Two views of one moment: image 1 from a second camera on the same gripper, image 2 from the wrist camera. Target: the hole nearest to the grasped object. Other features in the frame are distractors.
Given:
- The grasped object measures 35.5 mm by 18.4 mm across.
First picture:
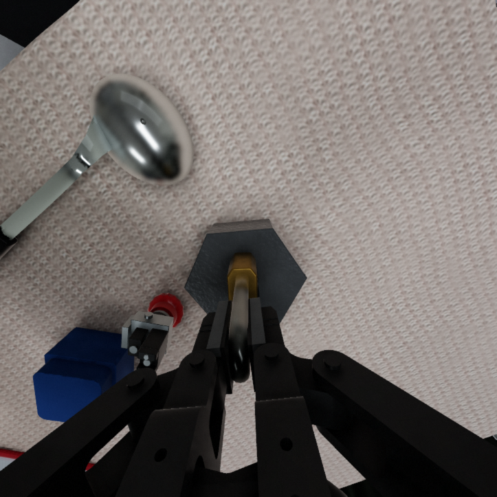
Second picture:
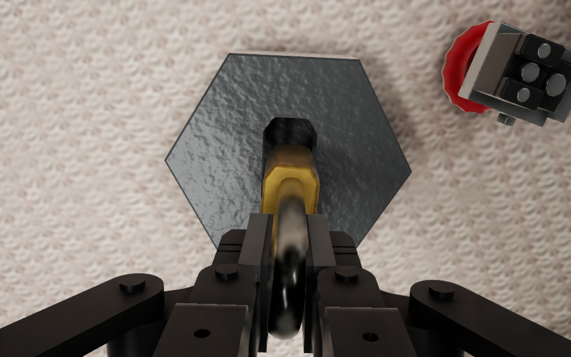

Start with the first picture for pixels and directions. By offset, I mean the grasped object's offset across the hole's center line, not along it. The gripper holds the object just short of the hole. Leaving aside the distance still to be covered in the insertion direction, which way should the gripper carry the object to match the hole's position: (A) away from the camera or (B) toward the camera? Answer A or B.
A
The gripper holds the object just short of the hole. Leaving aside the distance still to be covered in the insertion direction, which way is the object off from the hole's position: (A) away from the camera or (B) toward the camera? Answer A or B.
B
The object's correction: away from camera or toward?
Away from the camera.
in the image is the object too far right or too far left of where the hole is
too far left
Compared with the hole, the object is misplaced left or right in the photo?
Left
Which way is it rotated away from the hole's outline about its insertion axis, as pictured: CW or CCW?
CW
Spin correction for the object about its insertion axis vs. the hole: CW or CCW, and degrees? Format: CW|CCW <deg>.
CCW 3
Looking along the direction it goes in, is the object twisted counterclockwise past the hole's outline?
No.
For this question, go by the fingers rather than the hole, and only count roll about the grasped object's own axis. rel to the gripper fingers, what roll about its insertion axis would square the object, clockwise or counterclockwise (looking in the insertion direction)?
counterclockwise
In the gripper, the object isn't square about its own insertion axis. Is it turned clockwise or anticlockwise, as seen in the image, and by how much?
clockwise, 5°
